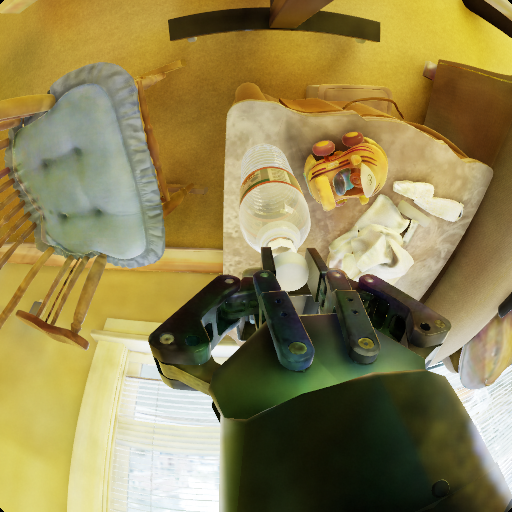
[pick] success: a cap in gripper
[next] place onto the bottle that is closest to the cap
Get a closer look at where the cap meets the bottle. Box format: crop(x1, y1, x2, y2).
crop(240, 220, 340, 320)
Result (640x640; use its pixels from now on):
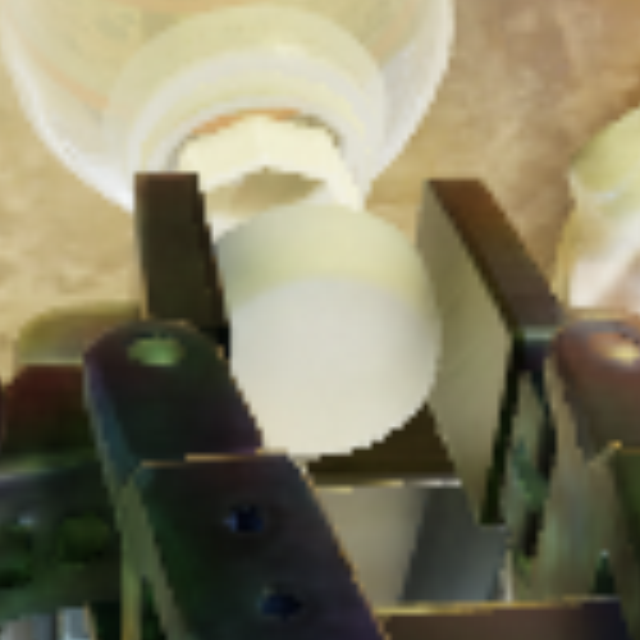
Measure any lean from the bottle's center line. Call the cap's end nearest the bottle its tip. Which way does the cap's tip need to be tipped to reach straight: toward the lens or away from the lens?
Toward the lens, by 7°.
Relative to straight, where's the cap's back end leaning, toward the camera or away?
It's leaning toward the camera.
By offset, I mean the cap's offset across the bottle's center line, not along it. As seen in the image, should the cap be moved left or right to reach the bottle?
Left
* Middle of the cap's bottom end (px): x=304, y=306
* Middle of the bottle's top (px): x=266, y=231
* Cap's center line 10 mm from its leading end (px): x=316, y=364
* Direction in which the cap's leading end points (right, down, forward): [-0.02, -0.57, 0.82]
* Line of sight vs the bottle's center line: 43 degrees
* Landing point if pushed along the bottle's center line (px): x=289, y=227
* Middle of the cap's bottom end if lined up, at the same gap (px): x=280, y=310
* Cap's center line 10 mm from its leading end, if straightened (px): x=317, y=373
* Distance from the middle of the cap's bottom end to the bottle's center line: 2.8 mm
